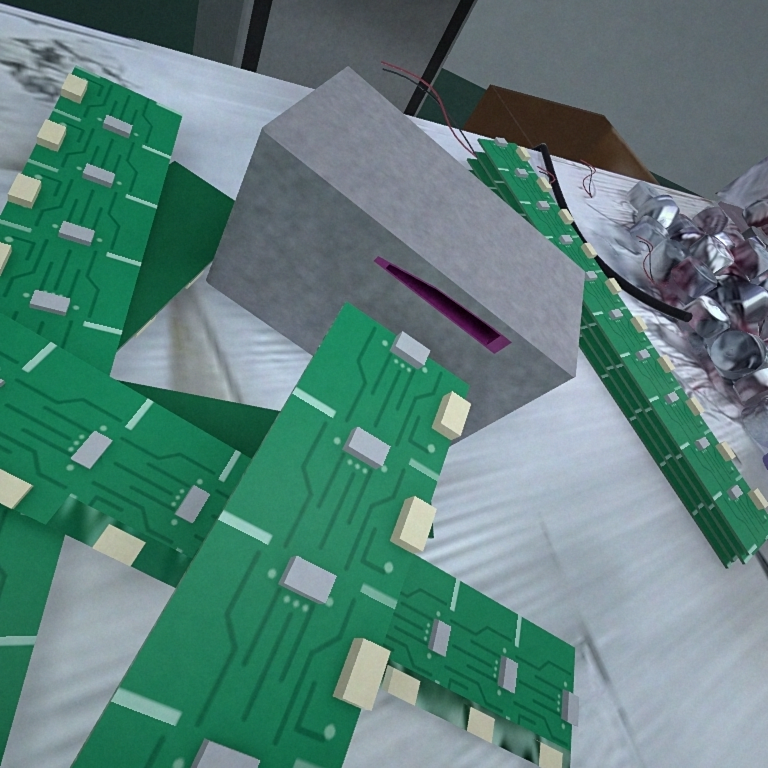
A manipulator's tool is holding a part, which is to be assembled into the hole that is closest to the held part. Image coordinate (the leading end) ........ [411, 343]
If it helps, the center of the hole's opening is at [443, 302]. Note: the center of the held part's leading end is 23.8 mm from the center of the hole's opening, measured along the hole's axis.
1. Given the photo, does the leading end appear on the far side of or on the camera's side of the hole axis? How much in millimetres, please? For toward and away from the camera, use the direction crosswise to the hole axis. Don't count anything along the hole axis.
6.4 mm to the camera's side
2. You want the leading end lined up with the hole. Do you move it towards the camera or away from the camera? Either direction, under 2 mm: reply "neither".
away
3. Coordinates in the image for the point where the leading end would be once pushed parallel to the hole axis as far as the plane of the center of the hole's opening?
[441, 277]
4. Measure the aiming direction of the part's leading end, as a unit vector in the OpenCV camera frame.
[0.35, -0.77, 0.53]
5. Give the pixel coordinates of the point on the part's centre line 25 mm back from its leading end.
[364, 450]
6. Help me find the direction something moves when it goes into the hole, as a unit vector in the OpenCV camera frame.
[0.32, -0.70, 0.64]
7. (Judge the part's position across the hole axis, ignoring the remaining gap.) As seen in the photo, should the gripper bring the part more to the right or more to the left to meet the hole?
It should bring it more to the right.
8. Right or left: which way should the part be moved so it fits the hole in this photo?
right
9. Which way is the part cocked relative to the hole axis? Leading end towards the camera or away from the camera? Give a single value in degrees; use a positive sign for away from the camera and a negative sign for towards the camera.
-7.5
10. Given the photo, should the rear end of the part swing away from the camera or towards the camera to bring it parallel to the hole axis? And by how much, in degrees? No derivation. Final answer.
7.5 degrees towards
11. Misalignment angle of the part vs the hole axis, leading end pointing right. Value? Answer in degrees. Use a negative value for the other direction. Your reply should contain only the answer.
0.1
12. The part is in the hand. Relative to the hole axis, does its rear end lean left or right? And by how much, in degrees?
0.1 degrees left
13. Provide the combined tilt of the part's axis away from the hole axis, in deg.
7.5
